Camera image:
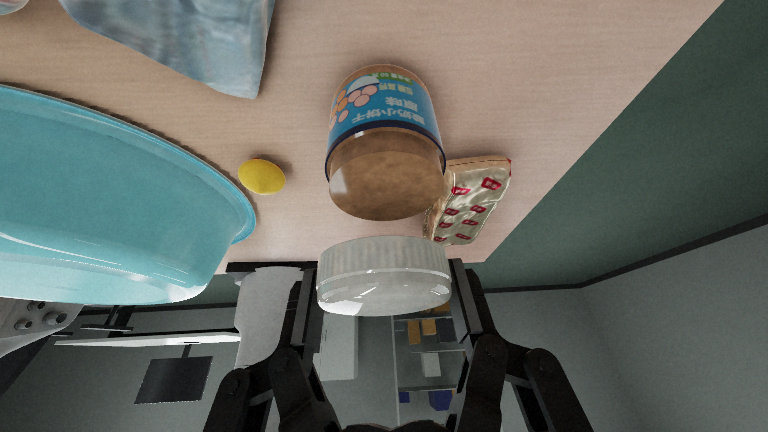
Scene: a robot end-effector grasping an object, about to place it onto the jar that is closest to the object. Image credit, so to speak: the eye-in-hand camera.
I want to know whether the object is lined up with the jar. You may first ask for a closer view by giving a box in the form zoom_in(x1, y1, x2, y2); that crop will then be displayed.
zoom_in(250, 70, 550, 370)
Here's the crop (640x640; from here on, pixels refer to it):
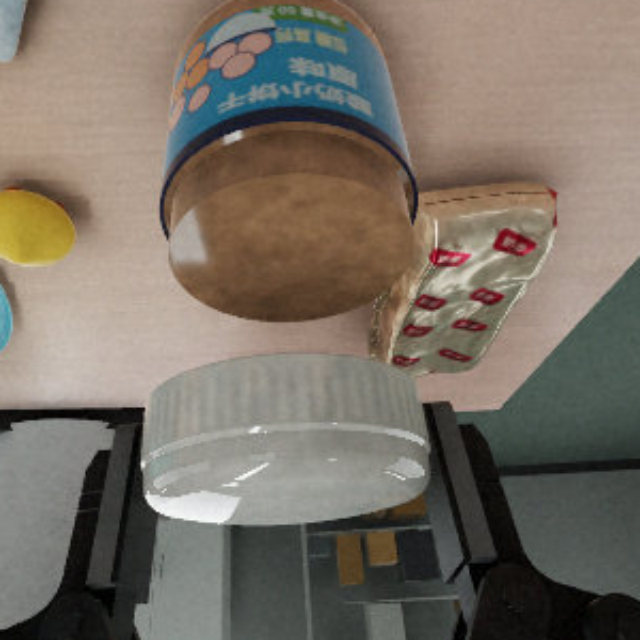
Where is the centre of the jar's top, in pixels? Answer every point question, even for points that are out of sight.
(291, 263)
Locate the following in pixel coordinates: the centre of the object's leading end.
(283, 407)
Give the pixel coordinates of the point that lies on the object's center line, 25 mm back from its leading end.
(289, 508)
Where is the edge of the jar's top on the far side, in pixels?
(293, 322)
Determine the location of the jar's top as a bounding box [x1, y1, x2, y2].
[168, 172, 415, 322]
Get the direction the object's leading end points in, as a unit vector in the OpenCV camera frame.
[-0.06, -0.87, 0.49]
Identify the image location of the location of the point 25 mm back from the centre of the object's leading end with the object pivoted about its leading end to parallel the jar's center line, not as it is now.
(288, 508)
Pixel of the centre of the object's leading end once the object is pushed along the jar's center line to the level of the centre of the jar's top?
(278, 308)
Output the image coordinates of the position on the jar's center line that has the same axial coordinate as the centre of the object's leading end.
(298, 373)
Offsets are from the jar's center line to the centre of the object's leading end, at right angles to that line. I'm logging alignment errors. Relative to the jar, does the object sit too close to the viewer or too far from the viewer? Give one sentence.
It sits too far from the viewer.
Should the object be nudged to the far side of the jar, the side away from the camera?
No
